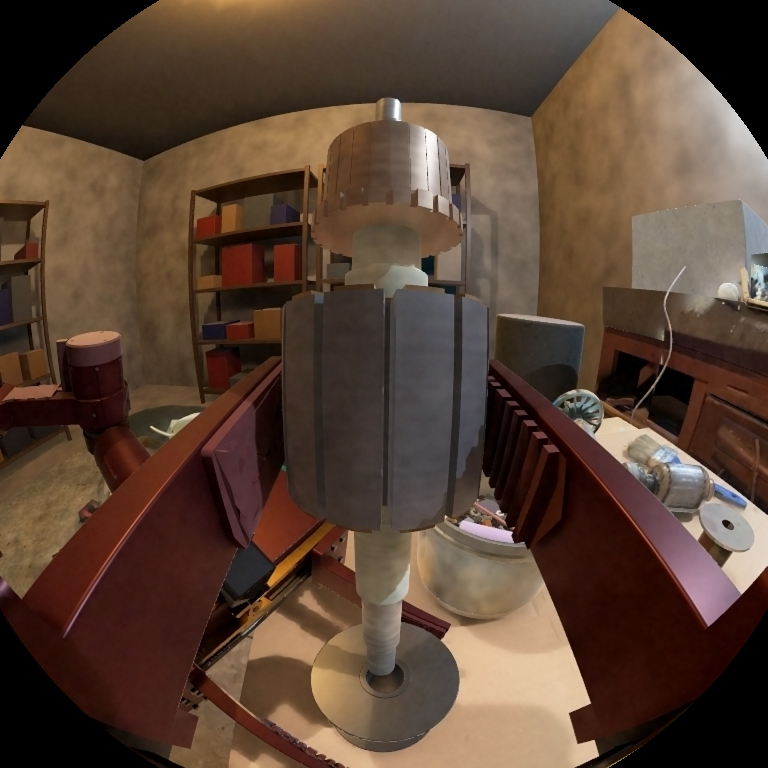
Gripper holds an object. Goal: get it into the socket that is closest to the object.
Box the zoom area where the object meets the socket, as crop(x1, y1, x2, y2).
crop(330, 600, 440, 710)
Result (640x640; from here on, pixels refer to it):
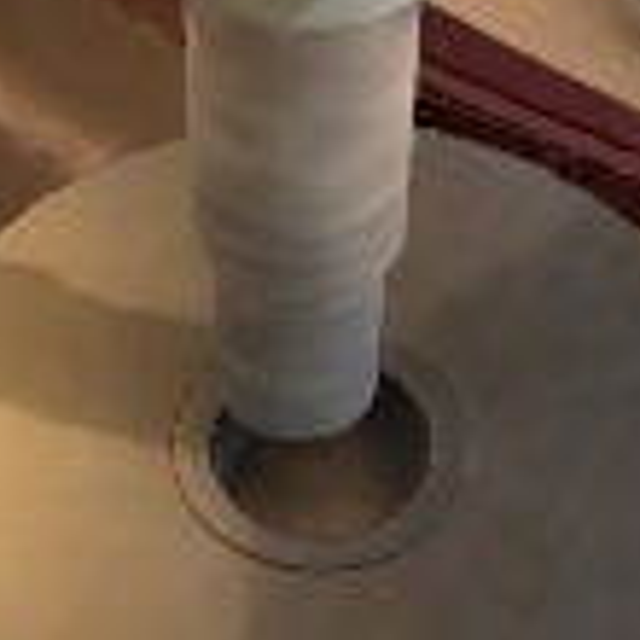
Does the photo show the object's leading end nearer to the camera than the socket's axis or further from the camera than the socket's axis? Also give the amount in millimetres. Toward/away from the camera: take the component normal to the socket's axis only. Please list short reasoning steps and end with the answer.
Bottom at (296, 387), socket at (321, 446)
Gap along the axis ≈ 2.9 mm
Pushed straight in, it lands at (296, 400)
Its miss has a component of 44.7 px further from the camera
Scale that way ≈ 12.83 px/mm
Offset = 44.7 / 12.83 = 3.5 mm
=> further, 3.5 mm
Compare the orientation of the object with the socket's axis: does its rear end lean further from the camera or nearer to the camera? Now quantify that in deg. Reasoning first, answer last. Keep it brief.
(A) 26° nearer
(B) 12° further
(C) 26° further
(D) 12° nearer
If it were straight, the object would be seen about 20° from end-on
It's seen about 32° from end-on
Its rear end leans 32 - 20 = 12° further from the camera, so its bottom points nearer to the camera
=> B
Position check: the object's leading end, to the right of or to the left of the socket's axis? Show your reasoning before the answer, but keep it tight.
Bottom at (296, 387), socket at (321, 446)
Gap along the axis ≈ 2.9 mm
Pushed straight in, it lands at (296, 400)
Its miss has a component of 26.2 px to the left
Scale that way ≈ 15.79 px/mm
Offset = 26.2 / 15.79 = 1.7 mm
=> left
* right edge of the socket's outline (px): (431, 446)
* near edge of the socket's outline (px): (318, 536)
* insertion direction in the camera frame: [-0.01, 0.96, 0.30]
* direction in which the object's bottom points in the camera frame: [-0.01, 1.00, 0.08]
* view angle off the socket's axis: 18°
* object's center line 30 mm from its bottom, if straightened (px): (299, 206)
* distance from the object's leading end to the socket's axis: 3.9 mm
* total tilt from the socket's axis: 12°
